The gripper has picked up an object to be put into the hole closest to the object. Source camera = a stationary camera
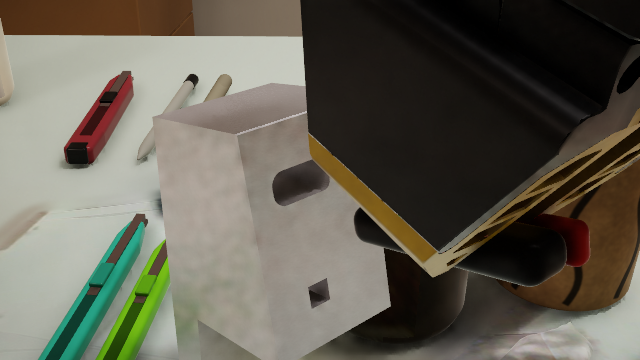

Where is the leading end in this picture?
(376, 213)
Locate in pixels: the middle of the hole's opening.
(301, 181)
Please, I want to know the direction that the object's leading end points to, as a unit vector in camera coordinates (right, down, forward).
[-0.64, -0.12, 0.76]
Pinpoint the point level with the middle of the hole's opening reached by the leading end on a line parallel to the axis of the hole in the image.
(302, 191)
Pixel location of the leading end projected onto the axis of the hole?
(376, 201)
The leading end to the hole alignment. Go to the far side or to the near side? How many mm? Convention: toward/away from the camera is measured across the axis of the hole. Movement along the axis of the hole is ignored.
1.3 mm to the near side
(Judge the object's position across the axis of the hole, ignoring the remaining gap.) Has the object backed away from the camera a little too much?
Yes
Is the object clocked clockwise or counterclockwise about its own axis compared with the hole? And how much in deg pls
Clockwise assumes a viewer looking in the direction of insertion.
2 degrees clockwise
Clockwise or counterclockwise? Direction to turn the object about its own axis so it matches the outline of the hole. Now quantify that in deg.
2 degrees counterclockwise
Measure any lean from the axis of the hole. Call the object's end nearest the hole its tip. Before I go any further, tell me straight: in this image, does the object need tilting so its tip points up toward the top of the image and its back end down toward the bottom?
Yes
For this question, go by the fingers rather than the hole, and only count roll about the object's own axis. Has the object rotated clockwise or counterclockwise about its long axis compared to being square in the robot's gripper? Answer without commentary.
Counterclockwise
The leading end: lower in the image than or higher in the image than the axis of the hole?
Lower
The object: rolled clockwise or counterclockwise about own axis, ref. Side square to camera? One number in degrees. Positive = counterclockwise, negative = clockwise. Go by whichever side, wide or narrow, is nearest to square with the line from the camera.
+27
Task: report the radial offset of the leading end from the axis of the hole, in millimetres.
3.1
